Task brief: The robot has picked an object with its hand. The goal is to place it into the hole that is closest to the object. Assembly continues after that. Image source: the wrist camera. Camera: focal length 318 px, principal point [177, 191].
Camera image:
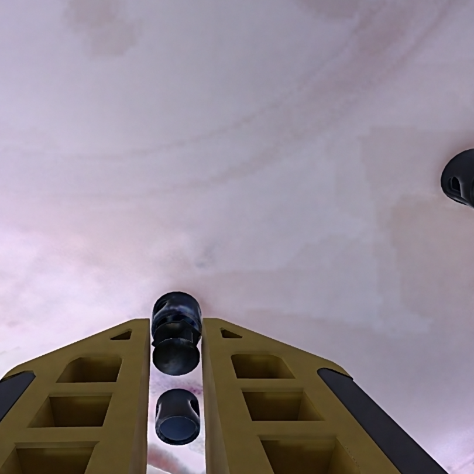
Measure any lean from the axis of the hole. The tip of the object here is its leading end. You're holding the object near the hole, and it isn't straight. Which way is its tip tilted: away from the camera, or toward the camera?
toward

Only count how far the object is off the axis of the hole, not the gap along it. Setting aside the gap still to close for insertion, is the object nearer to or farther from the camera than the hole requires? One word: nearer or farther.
nearer

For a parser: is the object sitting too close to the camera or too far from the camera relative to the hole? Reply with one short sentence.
It is too close to the camera.

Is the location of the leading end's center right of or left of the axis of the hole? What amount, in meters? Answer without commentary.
0.0003 m left

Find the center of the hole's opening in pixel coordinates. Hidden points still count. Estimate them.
[176, 332]

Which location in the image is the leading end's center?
[176, 337]

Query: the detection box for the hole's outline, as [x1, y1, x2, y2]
[155, 315, 198, 349]

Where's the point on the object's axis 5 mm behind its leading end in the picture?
[176, 351]

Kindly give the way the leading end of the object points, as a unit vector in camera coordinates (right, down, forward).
[-0.01, -0.39, 0.92]

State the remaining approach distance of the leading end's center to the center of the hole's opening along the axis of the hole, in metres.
0.0051 m

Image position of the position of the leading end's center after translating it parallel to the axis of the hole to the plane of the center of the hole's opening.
[175, 324]
